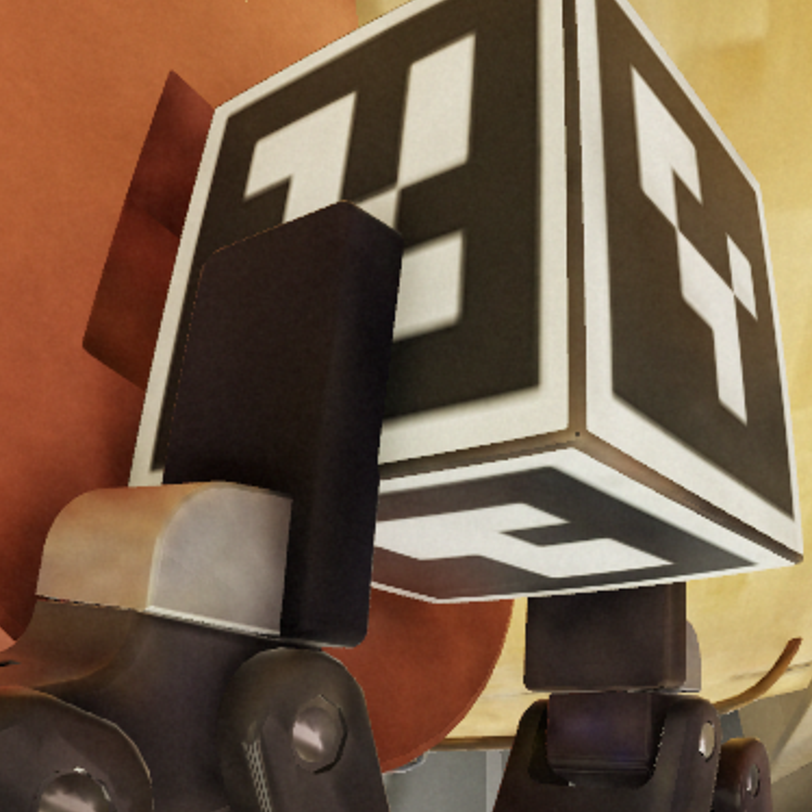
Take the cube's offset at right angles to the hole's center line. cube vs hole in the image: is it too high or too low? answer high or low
low
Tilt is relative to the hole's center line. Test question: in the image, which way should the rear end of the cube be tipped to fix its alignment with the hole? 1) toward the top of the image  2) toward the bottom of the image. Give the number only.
1
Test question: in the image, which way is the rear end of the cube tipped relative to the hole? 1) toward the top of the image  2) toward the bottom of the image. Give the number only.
2
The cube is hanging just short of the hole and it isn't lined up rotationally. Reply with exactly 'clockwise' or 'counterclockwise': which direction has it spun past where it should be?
counterclockwise
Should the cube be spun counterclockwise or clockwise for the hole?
Clockwise
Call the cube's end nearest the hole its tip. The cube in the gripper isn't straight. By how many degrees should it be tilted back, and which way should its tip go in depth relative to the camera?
11°, tip toward the camera
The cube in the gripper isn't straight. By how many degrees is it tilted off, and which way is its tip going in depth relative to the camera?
11°, tip away from the camera
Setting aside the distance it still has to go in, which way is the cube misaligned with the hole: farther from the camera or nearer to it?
Nearer
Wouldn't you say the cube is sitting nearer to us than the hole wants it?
Yes
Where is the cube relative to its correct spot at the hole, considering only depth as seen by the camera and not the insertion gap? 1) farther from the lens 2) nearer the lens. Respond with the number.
2
